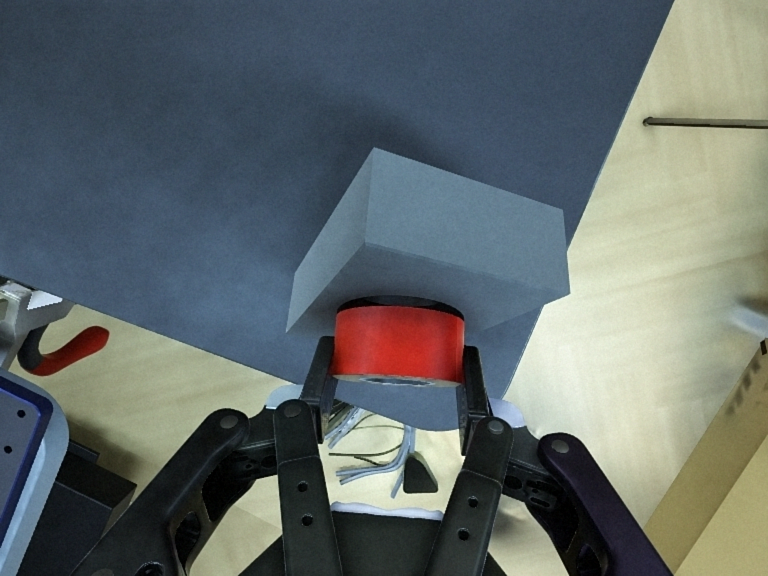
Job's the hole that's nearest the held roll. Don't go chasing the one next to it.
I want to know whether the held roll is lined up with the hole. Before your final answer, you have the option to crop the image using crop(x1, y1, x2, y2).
crop(250, 180, 530, 460)
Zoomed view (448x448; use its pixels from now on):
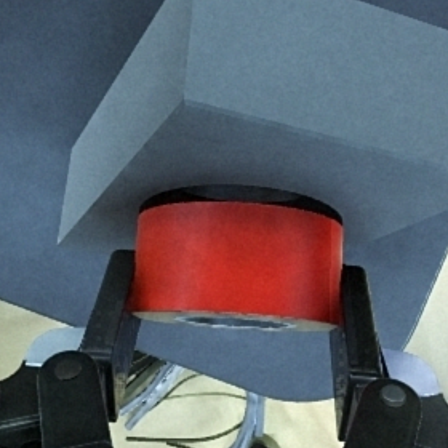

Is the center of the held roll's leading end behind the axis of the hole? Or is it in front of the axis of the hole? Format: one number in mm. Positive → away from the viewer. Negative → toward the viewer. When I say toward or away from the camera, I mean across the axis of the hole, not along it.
-5

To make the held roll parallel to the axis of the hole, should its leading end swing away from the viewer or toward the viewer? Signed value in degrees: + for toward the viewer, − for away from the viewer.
-6.3

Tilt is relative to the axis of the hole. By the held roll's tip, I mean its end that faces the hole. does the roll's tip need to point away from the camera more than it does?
yes

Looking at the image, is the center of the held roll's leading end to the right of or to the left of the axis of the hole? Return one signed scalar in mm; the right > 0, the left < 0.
0

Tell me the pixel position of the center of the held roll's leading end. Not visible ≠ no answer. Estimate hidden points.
(240, 224)

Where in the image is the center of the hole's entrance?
(240, 221)

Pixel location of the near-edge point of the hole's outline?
(242, 184)

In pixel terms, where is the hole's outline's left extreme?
(139, 214)

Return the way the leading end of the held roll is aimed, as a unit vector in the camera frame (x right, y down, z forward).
[0.06, -0.96, 0.27]

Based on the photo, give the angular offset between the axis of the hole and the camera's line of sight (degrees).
71.9°

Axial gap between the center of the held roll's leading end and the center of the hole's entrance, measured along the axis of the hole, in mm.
3 mm
